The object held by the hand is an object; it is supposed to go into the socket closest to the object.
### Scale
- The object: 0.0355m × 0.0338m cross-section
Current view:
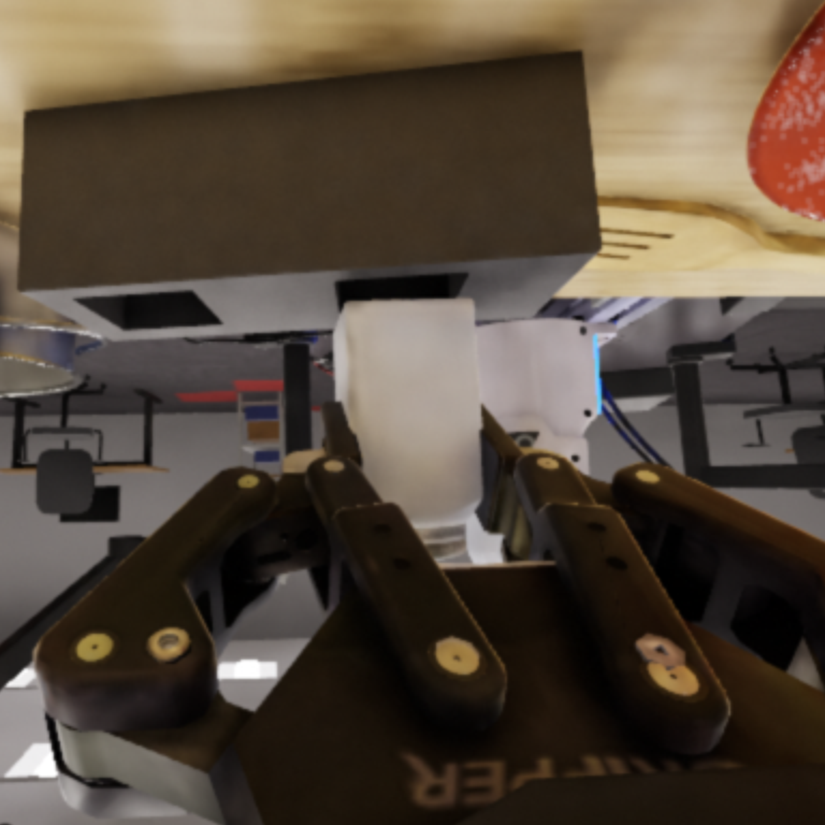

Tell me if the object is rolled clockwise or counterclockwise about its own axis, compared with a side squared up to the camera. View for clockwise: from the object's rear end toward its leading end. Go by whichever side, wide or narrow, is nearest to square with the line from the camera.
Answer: clockwise
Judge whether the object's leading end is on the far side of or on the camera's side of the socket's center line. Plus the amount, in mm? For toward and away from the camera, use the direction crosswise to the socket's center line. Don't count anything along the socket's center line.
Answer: far side, 1.7 mm
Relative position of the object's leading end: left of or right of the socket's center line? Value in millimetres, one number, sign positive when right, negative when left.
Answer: -0.6
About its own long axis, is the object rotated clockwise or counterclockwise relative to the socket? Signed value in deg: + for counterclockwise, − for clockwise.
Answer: -8
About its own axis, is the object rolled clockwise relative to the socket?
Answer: yes
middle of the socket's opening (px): (397, 297)
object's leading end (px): (396, 316)
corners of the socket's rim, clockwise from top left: (333, 280), (470, 271), (449, 311), (339, 317)
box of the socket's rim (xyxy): [333, 271, 470, 317]
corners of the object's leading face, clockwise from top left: (344, 300), (474, 296), (438, 329), (332, 332)
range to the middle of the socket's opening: 17.2 cm
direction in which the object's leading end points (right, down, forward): [-0.03, -0.99, 0.12]
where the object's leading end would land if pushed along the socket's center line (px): (395, 299)
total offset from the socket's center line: 1.8 mm
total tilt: 1°
